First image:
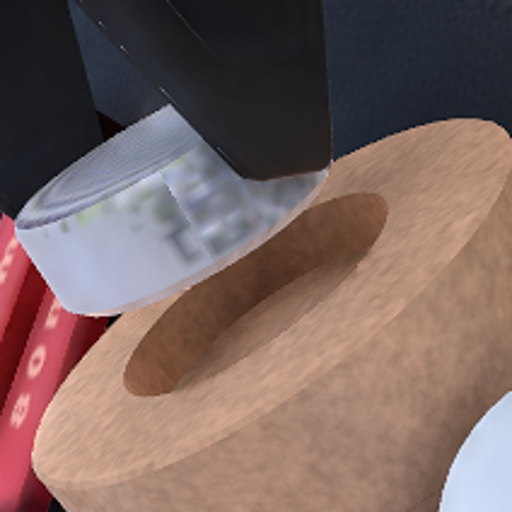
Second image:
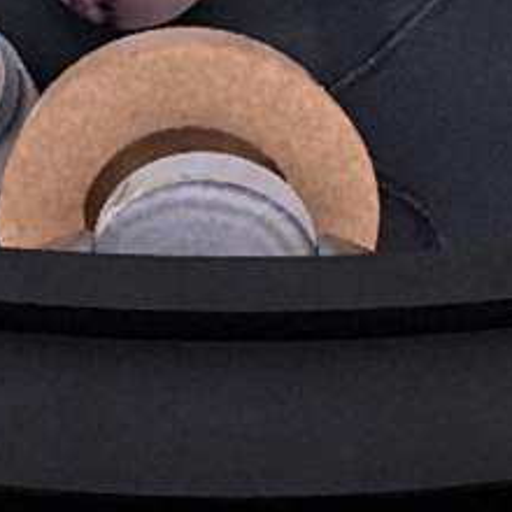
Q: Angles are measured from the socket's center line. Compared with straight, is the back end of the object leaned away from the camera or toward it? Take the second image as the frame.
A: Away from the camera
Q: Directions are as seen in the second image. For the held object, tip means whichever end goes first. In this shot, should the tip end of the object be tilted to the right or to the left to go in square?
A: It should be tilted to the left.
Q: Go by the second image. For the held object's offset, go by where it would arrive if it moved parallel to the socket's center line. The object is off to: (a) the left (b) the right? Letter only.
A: b
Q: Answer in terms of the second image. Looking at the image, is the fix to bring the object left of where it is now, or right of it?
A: The fix is to bring it left.
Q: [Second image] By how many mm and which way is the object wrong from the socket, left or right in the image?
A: 1.9 mm right
